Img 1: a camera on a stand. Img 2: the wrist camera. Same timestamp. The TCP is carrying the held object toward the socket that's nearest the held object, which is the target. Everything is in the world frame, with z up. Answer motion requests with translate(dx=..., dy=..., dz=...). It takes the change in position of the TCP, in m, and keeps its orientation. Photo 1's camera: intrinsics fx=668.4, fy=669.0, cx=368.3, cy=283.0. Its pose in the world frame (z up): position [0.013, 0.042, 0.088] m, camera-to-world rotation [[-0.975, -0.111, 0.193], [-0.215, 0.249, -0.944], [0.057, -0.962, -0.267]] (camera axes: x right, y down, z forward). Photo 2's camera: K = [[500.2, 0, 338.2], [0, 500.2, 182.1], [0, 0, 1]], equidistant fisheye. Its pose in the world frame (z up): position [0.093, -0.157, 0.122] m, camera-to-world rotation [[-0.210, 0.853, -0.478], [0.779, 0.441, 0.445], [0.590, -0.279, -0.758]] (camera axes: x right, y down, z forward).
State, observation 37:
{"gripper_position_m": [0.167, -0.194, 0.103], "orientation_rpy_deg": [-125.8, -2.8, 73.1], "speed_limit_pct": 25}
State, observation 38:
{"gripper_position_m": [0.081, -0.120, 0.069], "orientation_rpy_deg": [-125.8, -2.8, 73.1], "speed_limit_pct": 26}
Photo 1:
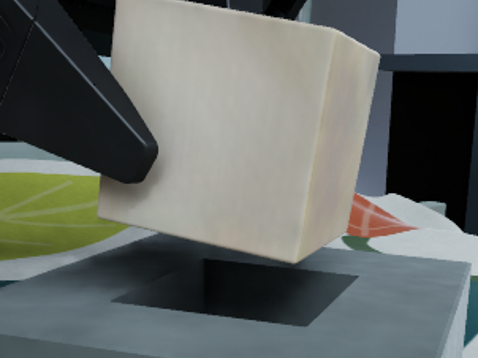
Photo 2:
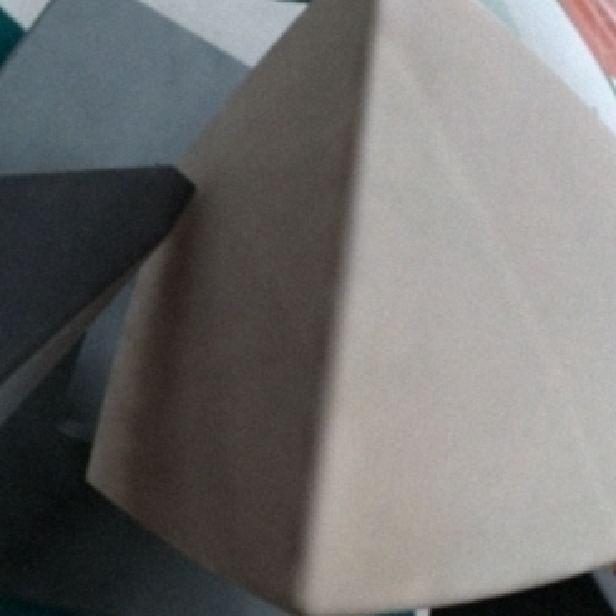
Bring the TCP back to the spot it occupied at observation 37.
translate(dx=0.086, dy=-0.074, dz=0.034)
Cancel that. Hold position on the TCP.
translate(dx=0.000, dy=0.000, dz=0.000)
